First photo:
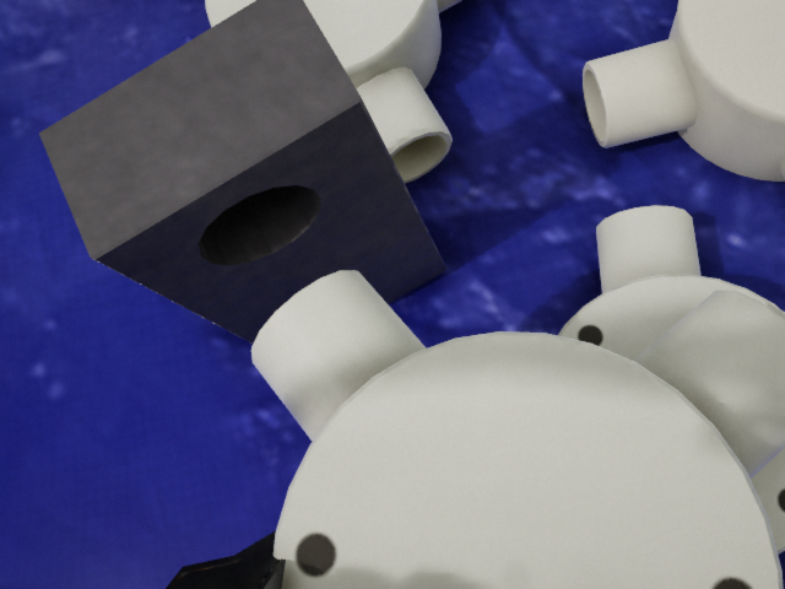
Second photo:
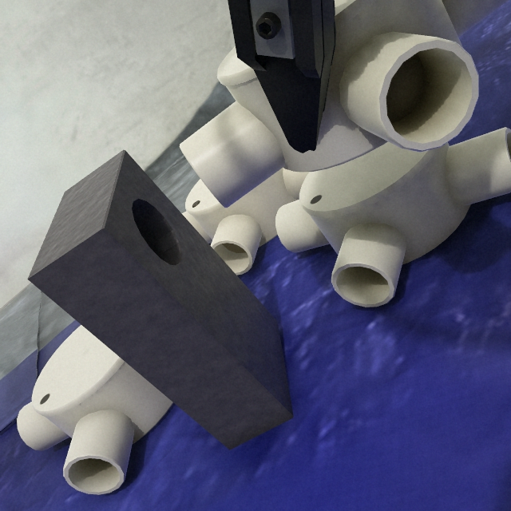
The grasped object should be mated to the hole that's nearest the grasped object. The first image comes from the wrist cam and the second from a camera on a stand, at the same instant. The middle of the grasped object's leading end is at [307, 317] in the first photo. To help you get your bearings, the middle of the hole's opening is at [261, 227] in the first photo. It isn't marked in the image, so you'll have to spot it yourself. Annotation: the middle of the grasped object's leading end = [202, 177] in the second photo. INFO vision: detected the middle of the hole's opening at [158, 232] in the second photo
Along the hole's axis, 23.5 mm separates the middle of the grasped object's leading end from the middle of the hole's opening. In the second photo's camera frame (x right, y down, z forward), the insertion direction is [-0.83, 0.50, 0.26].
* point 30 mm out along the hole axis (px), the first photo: [328, 358]
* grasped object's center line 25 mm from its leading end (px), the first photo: [396, 425]
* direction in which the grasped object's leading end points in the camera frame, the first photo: [-0.63, -0.72, 0.31]
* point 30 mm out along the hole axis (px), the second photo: [232, 183]
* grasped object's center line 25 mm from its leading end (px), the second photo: [267, 129]
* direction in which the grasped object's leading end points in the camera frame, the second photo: [-0.81, 0.59, 0.08]
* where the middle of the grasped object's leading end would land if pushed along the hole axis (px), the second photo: [144, 215]
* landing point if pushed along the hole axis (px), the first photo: [253, 211]
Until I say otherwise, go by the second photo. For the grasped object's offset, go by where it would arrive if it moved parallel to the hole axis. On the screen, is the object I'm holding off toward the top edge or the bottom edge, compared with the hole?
top
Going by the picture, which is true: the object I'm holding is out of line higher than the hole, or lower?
higher
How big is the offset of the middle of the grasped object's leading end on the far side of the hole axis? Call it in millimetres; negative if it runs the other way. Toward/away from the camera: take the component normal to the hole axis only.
-1
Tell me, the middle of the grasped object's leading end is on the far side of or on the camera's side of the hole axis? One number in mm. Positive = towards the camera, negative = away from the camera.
1
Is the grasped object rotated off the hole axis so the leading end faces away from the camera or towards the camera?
towards
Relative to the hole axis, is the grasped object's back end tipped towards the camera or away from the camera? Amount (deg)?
away, 11°
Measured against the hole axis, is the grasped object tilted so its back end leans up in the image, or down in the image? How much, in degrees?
up, 3°
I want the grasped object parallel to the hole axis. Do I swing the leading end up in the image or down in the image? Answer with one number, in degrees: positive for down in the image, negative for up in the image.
-3
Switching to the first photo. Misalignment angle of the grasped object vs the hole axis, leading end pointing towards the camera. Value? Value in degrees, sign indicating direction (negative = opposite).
-1
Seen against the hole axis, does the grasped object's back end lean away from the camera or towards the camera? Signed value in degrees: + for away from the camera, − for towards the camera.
-1
